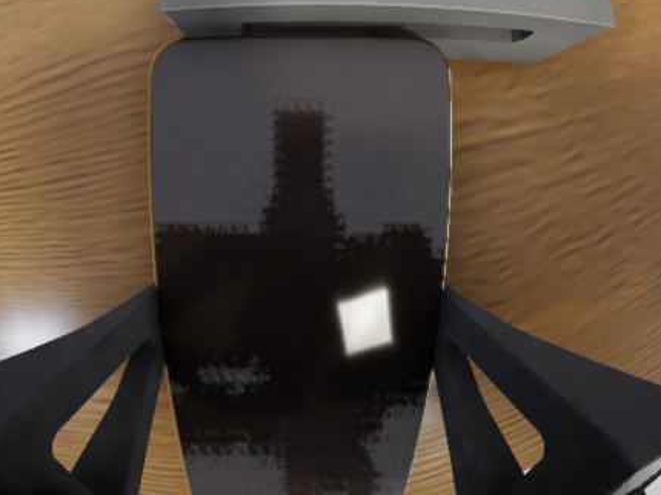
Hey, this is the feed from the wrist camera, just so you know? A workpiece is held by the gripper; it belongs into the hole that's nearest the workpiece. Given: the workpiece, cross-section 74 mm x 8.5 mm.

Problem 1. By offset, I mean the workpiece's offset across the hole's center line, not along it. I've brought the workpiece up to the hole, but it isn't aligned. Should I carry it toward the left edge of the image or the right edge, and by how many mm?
The right edge, 23.7 mm
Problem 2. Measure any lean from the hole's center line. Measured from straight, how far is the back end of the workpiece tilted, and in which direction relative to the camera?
4°, away from the camera
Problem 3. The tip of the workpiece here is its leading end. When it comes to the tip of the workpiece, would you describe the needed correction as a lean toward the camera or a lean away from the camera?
Away
